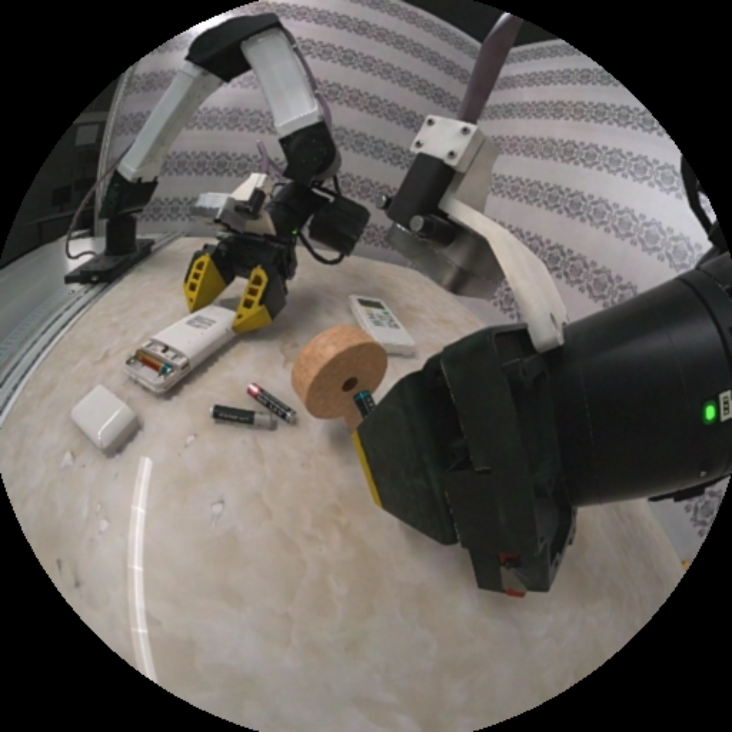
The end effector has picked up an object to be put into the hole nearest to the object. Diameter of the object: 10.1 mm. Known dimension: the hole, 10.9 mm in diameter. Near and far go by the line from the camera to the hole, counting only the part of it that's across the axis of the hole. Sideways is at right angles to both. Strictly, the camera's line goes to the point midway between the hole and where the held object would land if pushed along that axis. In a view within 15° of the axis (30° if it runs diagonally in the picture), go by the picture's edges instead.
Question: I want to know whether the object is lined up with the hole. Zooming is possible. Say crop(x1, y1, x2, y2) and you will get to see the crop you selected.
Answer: crop(300, 320, 450, 470)
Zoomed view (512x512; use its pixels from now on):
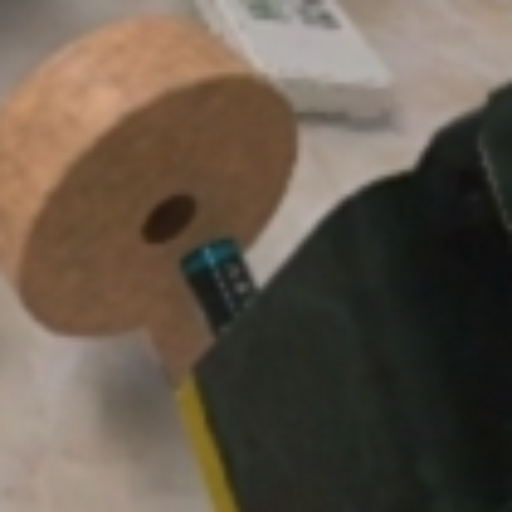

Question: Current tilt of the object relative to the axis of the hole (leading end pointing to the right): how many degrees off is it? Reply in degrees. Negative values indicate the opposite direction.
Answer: 17

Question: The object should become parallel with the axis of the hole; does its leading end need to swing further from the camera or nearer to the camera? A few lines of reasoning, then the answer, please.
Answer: If it were straight, the object would be seen about 60° from end-on
It's seen about 79° from end-on
Its rear end leans 79 - 60 = 19° further from the camera, so its leading end points nearer to the camera
=> Further

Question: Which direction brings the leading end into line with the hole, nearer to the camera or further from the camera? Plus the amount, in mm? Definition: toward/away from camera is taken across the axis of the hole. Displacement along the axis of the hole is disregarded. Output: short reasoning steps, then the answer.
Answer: Leading end at (205, 247), hole at (169, 219)
Gap along the axis ≈ 7.0 mm
Pushed straight in, it lands at (180, 220)
Its miss has a component of 8.3 px further from the camera
Scale that way ≈ 3.29 px/mm
Offset = 8.3 / 3.29 = 2.5 mm
=> Nearer, 2.5 mm

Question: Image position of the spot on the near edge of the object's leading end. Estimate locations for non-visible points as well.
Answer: (198, 244)

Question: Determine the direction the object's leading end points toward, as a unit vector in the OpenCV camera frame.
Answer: [-0.41, -0.87, 0.26]

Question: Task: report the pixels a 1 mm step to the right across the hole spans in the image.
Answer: 6.1
